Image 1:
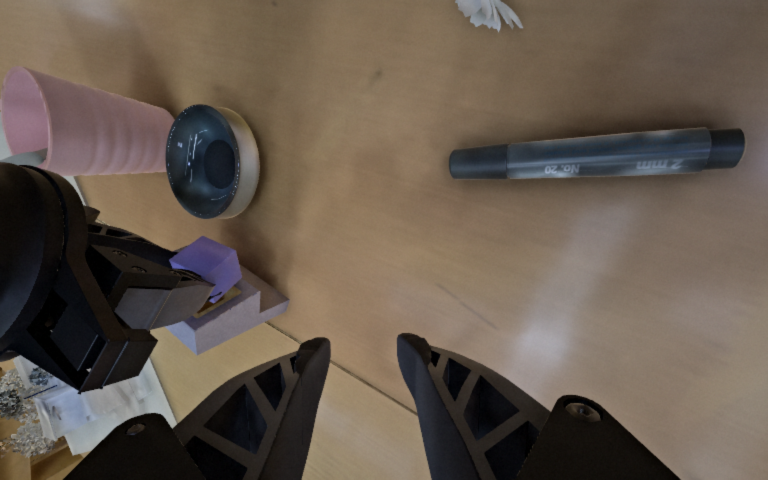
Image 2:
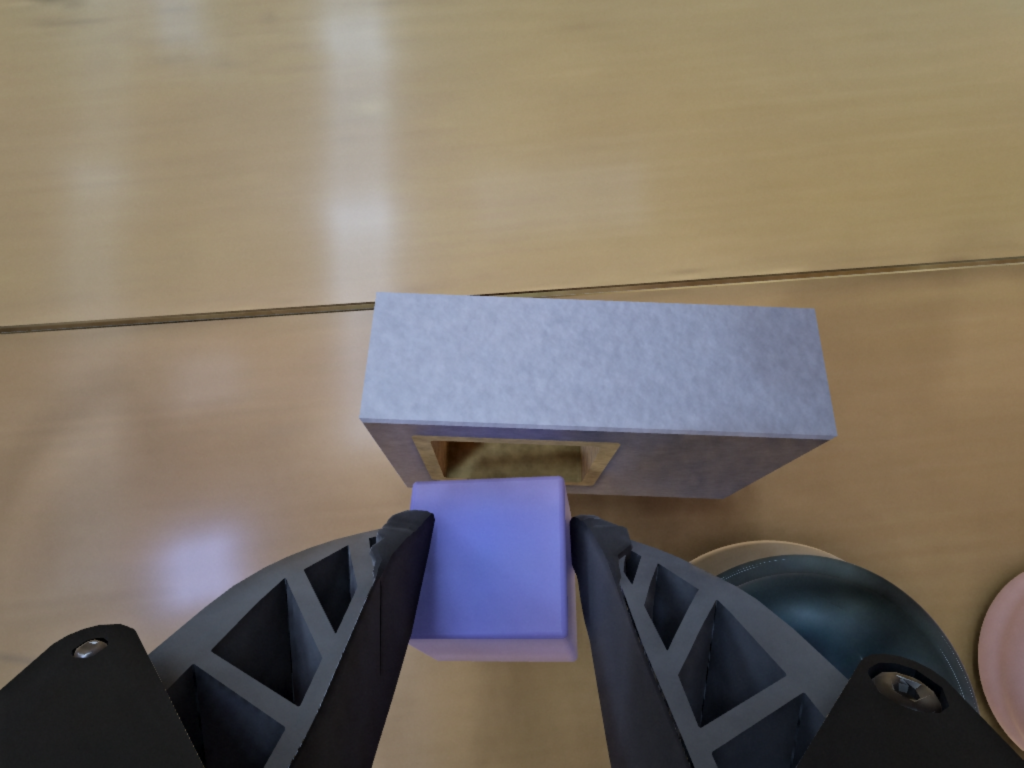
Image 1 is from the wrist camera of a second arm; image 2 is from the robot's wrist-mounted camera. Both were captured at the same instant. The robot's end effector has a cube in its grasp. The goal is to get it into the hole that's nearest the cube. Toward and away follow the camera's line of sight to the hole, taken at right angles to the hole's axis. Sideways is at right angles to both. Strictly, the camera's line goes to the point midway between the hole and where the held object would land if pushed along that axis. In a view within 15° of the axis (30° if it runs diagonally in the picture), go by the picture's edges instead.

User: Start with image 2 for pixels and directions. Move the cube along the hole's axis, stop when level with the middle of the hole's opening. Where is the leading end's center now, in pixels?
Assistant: [500, 469]
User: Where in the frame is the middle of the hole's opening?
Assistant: [514, 464]
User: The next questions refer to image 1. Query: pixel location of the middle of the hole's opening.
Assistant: [203, 291]
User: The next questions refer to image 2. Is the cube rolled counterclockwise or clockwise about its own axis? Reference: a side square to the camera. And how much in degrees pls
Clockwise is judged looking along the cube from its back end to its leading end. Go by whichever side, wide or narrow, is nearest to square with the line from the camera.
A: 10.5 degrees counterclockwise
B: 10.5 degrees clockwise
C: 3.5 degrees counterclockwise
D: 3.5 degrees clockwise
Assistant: A
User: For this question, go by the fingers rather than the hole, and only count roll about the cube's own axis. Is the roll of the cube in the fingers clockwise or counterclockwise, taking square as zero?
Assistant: Counterclockwise
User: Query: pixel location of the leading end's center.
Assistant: [498, 503]
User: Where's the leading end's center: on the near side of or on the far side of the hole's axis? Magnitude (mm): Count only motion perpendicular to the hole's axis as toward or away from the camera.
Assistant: Far side, 5.5 mm
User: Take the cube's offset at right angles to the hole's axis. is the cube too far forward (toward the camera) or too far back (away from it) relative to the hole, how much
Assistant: too far back, 5.5 mm
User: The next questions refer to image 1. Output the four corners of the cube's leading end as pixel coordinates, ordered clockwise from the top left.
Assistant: [180, 287], [211, 262], [242, 277], [214, 304]
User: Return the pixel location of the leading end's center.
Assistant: [212, 282]
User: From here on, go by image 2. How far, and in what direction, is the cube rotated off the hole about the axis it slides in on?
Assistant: 9.9 degrees counterclockwise
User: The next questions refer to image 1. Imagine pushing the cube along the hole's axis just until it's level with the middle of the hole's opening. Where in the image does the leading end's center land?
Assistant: [213, 289]
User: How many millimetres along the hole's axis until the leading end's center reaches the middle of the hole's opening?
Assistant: 7.3 mm
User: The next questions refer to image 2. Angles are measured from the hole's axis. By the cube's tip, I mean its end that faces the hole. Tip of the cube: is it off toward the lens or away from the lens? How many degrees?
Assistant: Away from the lens, 10.6°
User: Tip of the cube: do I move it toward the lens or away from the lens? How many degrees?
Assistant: Toward the lens, 10.6°
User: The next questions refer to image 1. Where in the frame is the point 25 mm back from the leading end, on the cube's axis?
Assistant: [204, 258]
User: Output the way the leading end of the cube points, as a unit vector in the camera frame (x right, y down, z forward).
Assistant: [-0.14, 0.73, 0.67]
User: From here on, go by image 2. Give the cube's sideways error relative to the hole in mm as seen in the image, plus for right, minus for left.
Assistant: -2.9 mm
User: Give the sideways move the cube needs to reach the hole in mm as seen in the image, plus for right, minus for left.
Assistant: +2.9 mm
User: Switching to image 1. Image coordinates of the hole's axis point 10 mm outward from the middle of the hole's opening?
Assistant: [202, 281]
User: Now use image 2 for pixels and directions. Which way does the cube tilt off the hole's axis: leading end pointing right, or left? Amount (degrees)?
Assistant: Left, 0.3 degrees
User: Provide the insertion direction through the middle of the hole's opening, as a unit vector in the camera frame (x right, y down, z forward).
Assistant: [0.03, -0.93, 0.37]
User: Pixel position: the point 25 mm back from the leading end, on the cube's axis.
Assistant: [494, 629]
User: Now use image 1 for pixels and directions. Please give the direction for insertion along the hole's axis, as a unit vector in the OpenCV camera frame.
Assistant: [-0.24, 0.81, 0.54]
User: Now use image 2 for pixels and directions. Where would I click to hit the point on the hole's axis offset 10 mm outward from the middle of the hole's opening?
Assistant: [512, 512]
